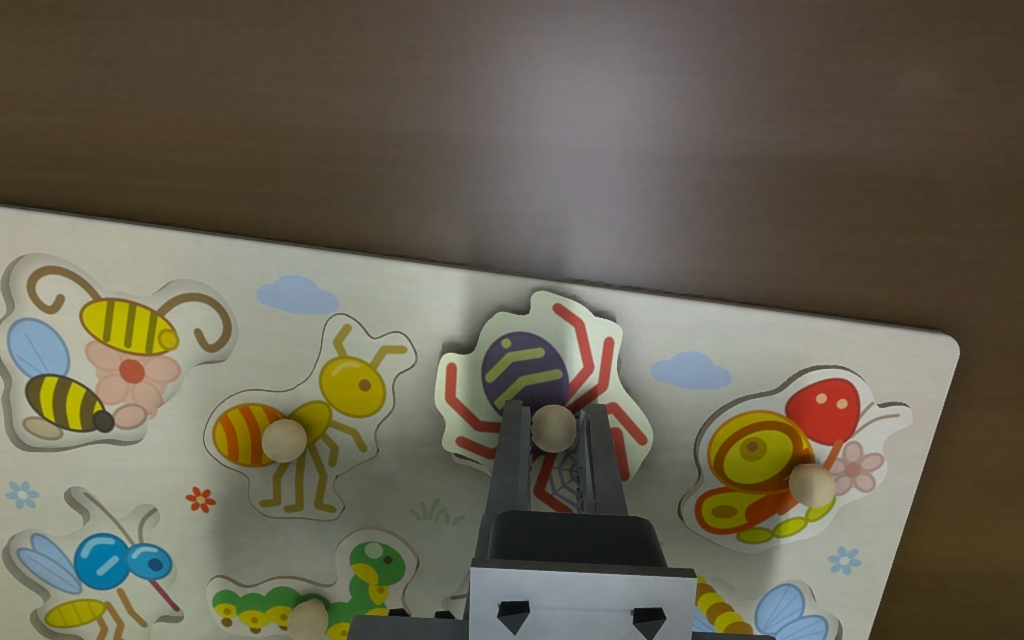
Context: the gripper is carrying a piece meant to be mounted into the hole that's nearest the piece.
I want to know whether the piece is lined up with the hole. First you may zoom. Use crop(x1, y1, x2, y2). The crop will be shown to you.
crop(380, 150, 870, 640)
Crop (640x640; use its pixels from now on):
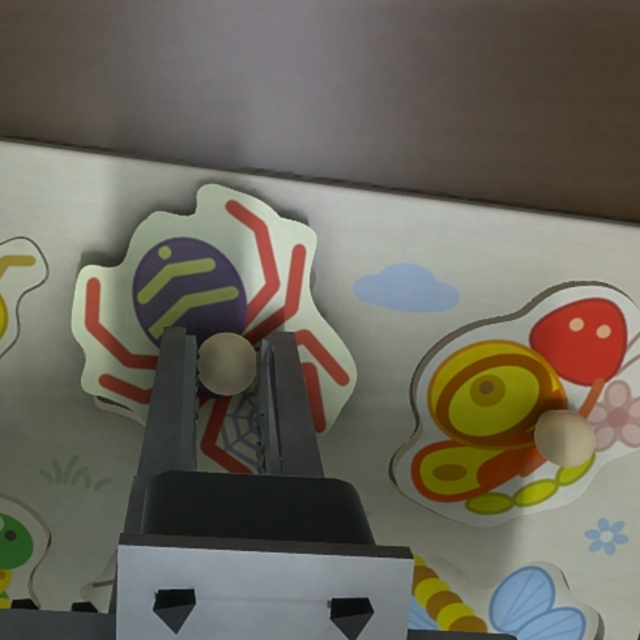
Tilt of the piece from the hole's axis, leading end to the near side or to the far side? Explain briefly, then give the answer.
If it were straight, the piece would be seen about 23° from end-on
It's seen about 7° from end-on
Its back end leans 23 - 7 = 16° to the near side, so its leading end points to the far side
=> far side
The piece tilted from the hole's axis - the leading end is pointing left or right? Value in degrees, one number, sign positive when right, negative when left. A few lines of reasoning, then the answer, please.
Leading end at (216, 337)
10 mm back along its center line: (218, 344)
If it were straight, that would be at (218, 357)
The difference has a component of 1.4 px right
At about 4.9 px/mm, that's 1.4 / 4.9 = 0.3 mm
Its back end leans asin(0.3 / 10) = 2° that way, so its leading end points left
=> -2
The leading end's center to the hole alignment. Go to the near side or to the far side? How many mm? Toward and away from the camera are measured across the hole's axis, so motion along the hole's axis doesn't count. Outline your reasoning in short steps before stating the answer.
Leading end at (216, 337), hole at (219, 364)
Gap along the axis ≈ 12.2 mm
Pushed straight in, it lands at (215, 317)
Its miss has a component of 47.0 px to the near side
Scale that way ≈ 4.02 px/mm
Offset = 47.0 / 4.02 = 11.7 mm
=> 11.7 mm to the far side
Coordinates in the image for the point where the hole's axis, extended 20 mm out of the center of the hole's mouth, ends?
(222, 403)
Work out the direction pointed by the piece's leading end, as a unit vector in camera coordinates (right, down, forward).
[0.01, 0.01, 1.00]
